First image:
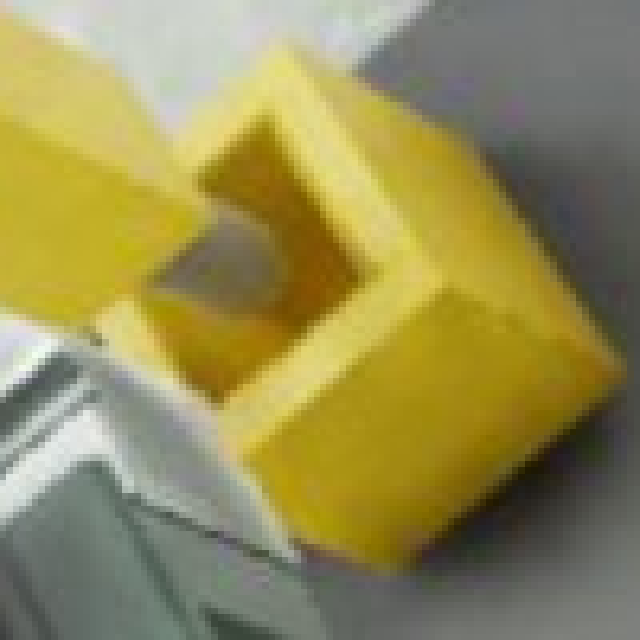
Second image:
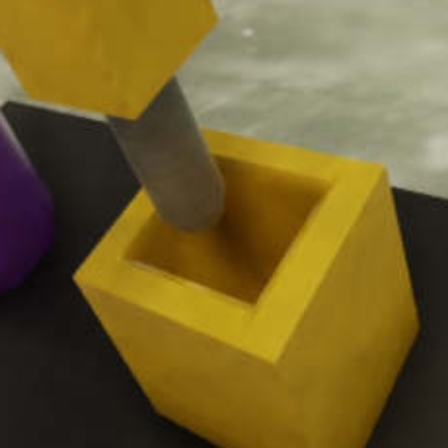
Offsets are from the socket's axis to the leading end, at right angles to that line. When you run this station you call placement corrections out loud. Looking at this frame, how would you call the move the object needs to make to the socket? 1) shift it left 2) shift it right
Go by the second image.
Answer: 2
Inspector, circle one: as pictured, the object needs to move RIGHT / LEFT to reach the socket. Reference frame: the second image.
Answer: Right
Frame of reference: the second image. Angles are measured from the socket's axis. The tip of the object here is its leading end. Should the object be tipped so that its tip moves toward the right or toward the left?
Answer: Its tip should move toward the left.
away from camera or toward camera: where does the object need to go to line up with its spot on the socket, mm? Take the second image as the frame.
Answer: toward camera, 1.2 mm
